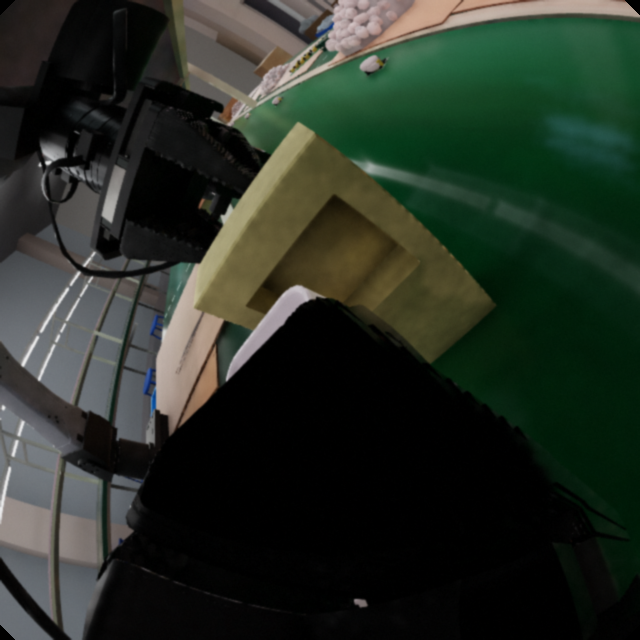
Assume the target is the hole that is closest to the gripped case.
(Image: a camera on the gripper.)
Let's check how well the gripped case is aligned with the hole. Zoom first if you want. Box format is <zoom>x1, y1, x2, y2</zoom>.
<zoom>100, 70, 490, 460</zoom>
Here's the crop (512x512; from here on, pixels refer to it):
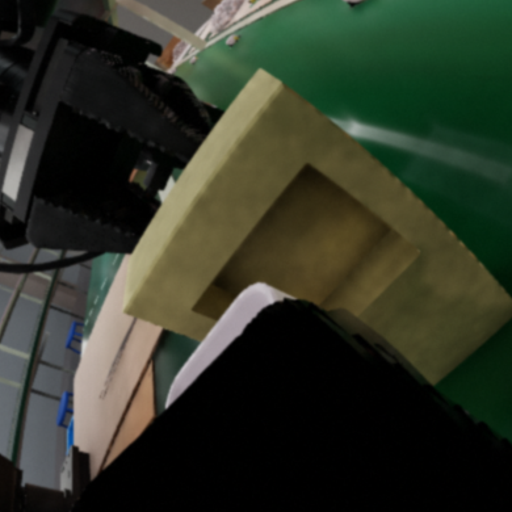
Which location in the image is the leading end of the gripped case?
(276, 362)
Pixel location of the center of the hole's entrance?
(311, 278)
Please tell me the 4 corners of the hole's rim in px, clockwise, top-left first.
(307, 162), (421, 252), (313, 358), (190, 310)
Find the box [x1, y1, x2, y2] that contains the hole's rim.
[190, 162, 421, 358]
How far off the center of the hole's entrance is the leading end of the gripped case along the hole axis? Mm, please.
13 mm
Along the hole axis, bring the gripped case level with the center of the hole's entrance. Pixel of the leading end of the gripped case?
(266, 328)
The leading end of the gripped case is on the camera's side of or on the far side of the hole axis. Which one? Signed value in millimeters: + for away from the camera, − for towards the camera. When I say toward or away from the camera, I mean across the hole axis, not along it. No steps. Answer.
11
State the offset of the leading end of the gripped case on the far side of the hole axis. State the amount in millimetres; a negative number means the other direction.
11
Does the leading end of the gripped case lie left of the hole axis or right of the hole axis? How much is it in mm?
left, 16 mm
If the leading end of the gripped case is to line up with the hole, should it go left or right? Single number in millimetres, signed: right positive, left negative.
16
